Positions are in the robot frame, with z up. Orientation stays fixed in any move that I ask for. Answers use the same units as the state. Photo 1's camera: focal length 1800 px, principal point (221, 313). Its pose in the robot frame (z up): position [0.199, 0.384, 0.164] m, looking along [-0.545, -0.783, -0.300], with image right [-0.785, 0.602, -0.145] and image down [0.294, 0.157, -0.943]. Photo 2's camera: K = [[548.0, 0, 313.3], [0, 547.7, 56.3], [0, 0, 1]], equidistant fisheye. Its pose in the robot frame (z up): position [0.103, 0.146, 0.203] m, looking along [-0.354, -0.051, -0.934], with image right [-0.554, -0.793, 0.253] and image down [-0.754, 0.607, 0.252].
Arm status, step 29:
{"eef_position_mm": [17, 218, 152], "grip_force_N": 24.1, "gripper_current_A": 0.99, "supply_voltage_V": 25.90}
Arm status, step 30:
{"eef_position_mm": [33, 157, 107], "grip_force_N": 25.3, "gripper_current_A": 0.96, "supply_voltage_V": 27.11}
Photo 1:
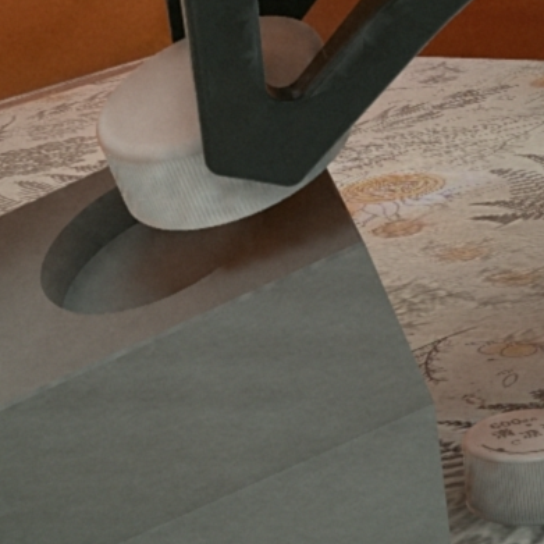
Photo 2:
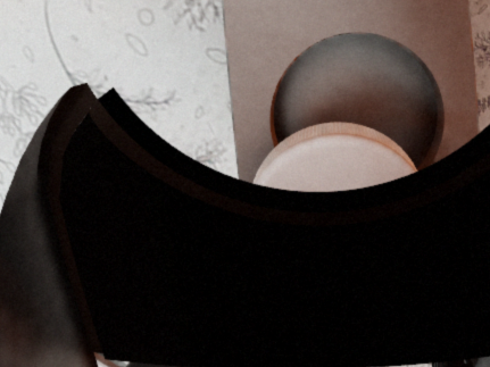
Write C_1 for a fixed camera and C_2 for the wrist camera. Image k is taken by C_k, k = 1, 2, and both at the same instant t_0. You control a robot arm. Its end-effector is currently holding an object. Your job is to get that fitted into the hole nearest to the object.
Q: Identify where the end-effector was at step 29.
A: [17, 218, 152]
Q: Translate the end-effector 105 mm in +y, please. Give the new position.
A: [33, 262, 107]
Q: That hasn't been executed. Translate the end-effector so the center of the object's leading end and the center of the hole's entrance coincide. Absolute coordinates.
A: [41, 141, 94]
